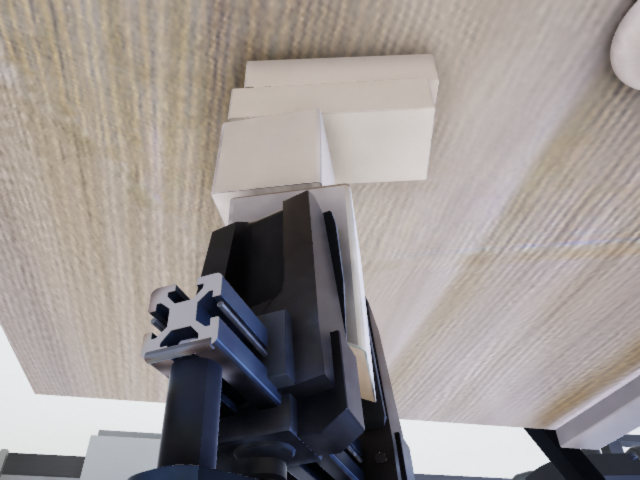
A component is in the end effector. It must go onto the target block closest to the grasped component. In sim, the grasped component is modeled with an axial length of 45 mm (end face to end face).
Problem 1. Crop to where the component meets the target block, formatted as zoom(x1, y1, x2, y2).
zoom(150, 80, 450, 380)
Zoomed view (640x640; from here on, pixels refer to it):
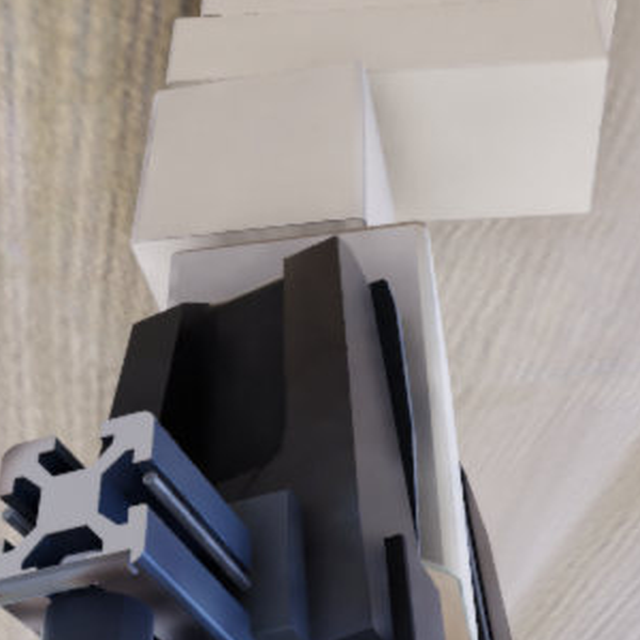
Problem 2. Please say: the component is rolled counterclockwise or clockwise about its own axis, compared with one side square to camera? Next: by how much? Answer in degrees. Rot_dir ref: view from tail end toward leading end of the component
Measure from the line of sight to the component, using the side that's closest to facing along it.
10° counterclockwise
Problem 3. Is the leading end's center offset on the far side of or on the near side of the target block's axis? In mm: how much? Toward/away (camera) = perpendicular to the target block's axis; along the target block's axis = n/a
4.4 mm to the near side
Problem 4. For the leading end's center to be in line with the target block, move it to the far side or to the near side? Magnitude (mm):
4.4 mm to the far side
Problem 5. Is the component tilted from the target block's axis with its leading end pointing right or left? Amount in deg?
1° left
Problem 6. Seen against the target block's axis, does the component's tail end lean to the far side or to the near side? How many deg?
1° to the near side
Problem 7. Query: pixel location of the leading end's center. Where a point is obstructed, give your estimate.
(316, 318)
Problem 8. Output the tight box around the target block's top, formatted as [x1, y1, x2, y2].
[127, 213, 400, 391]
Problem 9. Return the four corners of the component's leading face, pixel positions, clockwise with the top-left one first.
(163, 248), (426, 214), (450, 379), (225, 405)
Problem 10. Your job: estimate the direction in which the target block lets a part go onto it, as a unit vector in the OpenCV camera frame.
[-0.01, -0.78, 0.63]
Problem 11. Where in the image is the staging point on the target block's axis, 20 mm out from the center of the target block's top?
(266, 440)
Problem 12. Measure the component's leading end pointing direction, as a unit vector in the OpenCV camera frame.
[-0.03, -0.76, 0.64]
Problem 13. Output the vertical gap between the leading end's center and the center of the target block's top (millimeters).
4.8
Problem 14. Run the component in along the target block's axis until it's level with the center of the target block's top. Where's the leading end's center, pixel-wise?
(317, 289)
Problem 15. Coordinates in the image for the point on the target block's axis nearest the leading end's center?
(271, 339)
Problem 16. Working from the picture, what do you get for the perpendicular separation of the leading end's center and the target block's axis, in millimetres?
7.0
